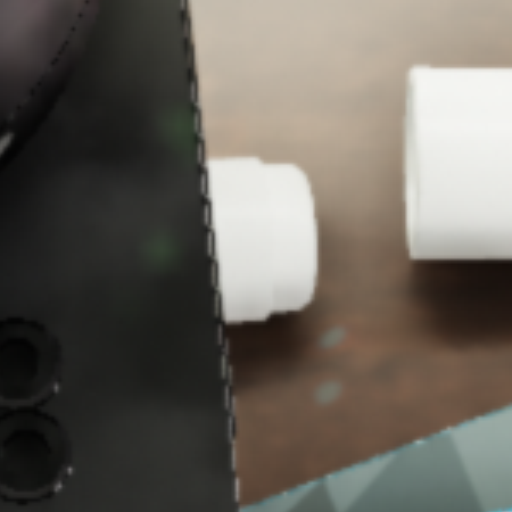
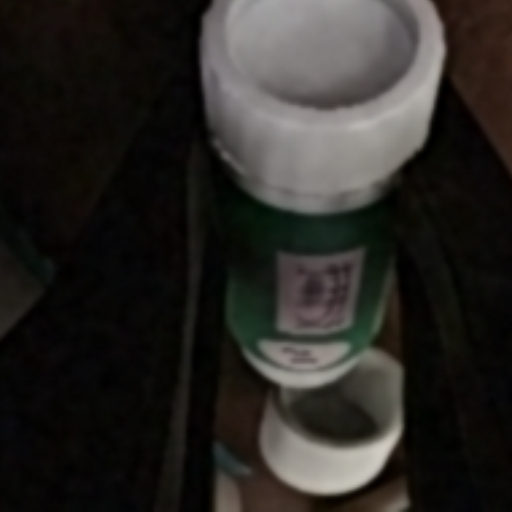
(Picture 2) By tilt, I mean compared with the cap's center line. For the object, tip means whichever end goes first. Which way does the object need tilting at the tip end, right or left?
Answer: Left
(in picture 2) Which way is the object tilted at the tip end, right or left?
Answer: Right
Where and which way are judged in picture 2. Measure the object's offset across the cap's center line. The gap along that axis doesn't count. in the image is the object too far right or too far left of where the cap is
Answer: too far left
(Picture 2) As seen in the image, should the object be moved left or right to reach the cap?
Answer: Right
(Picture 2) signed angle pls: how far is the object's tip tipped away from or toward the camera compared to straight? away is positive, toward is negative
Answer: +10°
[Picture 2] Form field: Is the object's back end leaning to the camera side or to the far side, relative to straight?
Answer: The back end leans 10° to the camera side.
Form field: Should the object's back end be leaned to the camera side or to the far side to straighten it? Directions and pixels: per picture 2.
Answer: The back end should be leaned 10° to the far side.
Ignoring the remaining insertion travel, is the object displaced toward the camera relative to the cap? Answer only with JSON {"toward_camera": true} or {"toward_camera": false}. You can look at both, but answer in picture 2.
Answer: {"toward_camera": false}
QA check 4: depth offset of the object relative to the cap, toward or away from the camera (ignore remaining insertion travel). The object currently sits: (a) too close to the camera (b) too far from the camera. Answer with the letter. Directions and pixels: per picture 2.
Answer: b
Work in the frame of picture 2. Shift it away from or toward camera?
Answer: Toward
